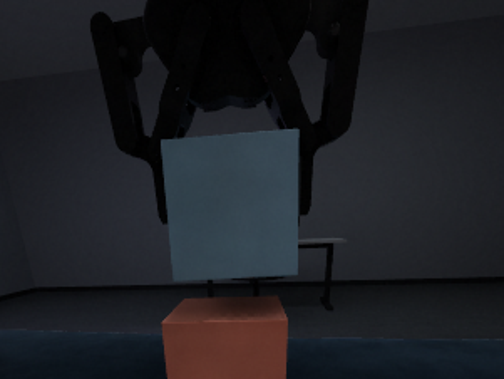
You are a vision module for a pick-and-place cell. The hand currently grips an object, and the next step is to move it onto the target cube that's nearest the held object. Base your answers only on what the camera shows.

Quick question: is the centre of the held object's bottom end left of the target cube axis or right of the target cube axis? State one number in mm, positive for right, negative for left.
6

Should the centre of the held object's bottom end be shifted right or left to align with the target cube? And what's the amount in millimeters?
Left, 6 mm

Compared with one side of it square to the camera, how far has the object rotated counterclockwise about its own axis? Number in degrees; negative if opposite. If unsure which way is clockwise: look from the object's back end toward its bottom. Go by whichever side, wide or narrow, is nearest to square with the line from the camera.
-1

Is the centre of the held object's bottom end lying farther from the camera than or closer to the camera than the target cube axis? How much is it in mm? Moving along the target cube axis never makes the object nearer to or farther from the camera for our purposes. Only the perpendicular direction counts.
Unclear from this view: probably between 0 mm and 21 mm farther. I'd look again from closer, or from another side.

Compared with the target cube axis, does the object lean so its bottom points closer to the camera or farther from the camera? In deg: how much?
Closer, 7 deg

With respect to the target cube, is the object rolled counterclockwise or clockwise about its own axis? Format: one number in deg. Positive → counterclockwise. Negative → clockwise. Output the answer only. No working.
1
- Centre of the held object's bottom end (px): [236, 278]
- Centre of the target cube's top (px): [227, 307]
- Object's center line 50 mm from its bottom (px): [233, 194]
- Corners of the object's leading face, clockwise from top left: [173, 281], [192, 280], [283, 275], [298, 275]
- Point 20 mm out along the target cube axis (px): [226, 275]
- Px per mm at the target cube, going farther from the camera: 0.3
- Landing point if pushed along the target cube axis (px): [236, 302]
